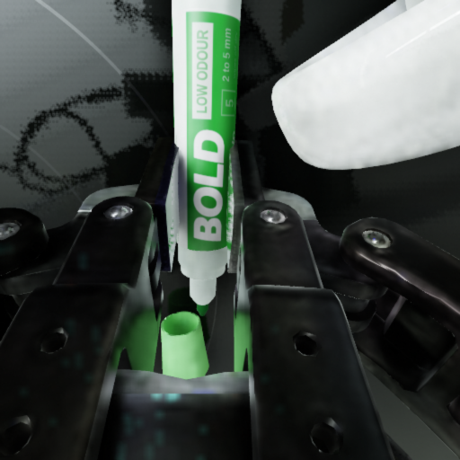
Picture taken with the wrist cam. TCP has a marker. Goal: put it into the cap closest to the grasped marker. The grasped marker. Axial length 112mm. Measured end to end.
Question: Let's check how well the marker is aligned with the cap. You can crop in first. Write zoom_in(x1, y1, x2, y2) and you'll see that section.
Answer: zoom_in(120, 260, 250, 390)
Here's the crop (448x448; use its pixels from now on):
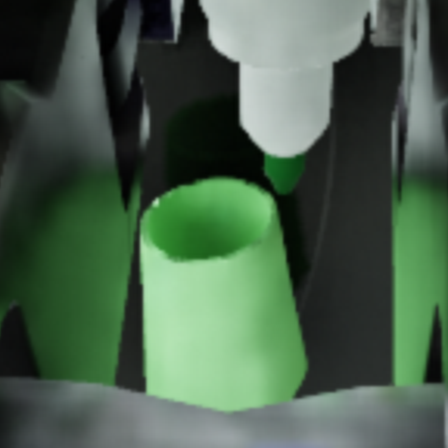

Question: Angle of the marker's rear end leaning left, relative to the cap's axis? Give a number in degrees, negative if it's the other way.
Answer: -4.6

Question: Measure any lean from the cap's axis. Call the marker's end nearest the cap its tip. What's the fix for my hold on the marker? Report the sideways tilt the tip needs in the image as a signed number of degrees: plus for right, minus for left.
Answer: 4.6°

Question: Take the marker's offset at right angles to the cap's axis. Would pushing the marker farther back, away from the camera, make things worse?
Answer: No

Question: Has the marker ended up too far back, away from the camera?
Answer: No

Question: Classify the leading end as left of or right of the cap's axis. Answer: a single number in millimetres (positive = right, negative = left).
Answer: 8

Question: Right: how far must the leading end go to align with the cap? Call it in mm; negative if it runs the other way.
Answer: -8
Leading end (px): [284, 190]
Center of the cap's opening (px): [209, 218]
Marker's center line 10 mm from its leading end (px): [285, 110]
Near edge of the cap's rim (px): [211, 259]
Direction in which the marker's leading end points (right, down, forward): [-0.04, 0.93, 0.35]
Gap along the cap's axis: 5 mm
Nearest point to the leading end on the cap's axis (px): [204, 178]
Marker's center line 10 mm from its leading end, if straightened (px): [277, 110]
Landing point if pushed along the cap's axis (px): [287, 231]
